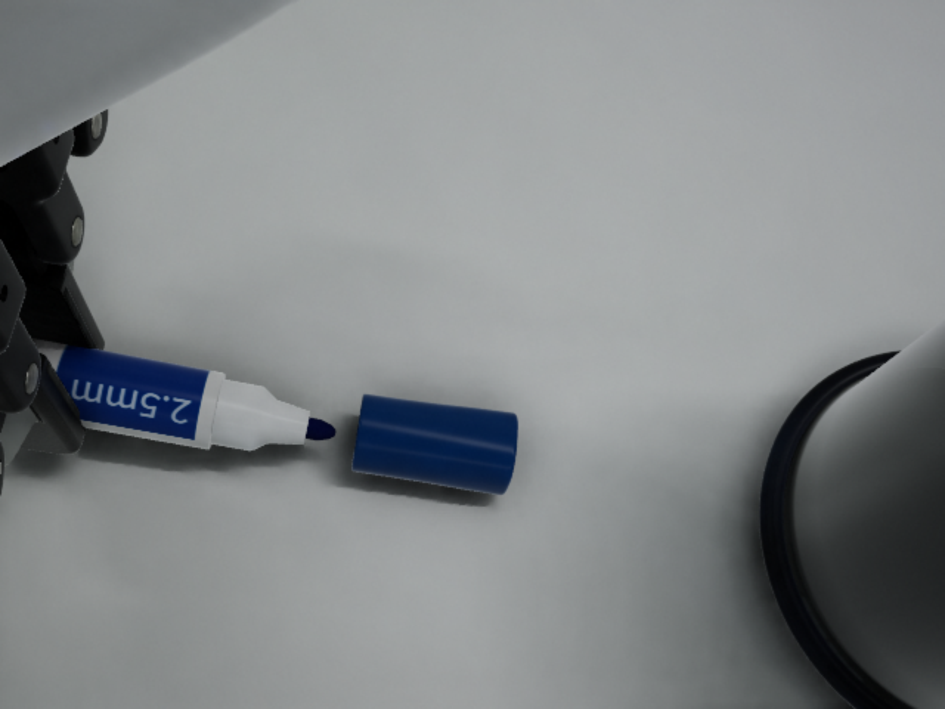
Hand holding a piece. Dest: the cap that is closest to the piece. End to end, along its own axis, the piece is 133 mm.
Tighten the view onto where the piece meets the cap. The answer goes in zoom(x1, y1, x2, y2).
zoom(200, 350, 390, 540)
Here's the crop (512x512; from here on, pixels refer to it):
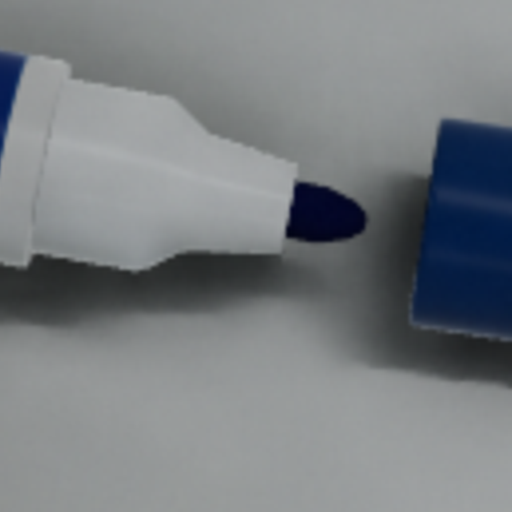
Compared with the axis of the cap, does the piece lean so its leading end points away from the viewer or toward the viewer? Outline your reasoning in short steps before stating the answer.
If it were straight, the piece would be seen about 91° from end-on
It's seen about 87° from end-on
Its rear end leans 91 - 87 = 4° toward the viewer, so its leading end points away from the viewer
Answer: Away
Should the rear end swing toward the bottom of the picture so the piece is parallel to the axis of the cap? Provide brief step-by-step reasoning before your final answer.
Leading end at (367, 223)
20 mm back along its center line: (102, 174)
If it were straight, that would be at (102, 184)
The difference has a component of 9.8 px toward the top of the picture
At about 13.4 px/mm, that's 9.8 / 13.4 = 0.7 mm
Its rear end leans asin(0.7 / 20) = 2° that way, so its leading end points toward the bottom of the picture
Answer: Yes
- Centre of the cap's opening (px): (423, 220)
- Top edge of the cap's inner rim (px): (437, 131)
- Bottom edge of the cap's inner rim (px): (410, 310)
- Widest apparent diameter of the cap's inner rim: 180 px
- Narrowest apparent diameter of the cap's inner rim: 2 px
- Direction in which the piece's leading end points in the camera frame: [0.97, 0.19, 0.15]
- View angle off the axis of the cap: 90°
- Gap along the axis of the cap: 4.2 mm
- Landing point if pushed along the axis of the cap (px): (422, 231)
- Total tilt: 4°
